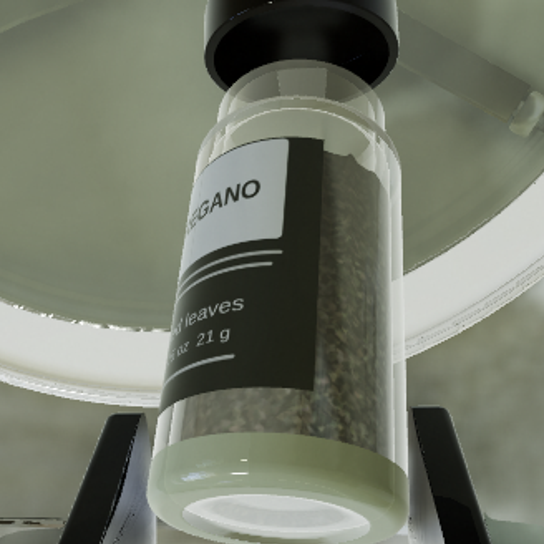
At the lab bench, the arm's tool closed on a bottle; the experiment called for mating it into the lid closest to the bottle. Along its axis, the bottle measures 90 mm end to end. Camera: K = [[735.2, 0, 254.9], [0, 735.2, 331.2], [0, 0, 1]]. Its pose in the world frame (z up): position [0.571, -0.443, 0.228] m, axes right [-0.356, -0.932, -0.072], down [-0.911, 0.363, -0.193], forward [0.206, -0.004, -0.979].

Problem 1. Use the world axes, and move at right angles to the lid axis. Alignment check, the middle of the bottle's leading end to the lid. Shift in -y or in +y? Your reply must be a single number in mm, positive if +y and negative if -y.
-0.3
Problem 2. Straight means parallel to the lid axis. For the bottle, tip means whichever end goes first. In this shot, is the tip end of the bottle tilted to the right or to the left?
It's tilted to the right.
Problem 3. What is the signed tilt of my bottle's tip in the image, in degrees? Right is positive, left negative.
4°
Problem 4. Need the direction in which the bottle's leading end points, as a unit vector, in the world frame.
[0.87, -0.39, -0.31]
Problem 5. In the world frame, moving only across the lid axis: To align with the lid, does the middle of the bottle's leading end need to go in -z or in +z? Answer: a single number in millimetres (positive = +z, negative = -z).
-0.5
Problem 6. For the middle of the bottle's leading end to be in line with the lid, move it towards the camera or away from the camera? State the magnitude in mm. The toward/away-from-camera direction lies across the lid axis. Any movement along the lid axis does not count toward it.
away, 0.5 mm
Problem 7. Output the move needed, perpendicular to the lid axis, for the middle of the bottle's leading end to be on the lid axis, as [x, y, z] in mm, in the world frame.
[-0.1, -0.3, -0.5]
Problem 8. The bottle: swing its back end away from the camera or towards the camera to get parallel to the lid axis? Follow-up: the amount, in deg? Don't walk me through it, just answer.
away, 17°
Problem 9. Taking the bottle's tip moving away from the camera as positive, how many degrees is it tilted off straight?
17°
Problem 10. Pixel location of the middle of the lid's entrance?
[300, 61]
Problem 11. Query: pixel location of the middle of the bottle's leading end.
[300, 126]
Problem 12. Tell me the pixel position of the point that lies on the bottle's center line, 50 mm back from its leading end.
[288, 317]
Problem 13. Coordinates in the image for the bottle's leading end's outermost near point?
[300, 59]
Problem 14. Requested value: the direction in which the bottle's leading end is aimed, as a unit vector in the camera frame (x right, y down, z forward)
[0.08, -0.87, 0.48]
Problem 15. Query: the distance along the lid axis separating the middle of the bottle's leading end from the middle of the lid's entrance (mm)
16.5 mm
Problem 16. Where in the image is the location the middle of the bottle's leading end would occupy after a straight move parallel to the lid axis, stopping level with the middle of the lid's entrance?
[299, 60]
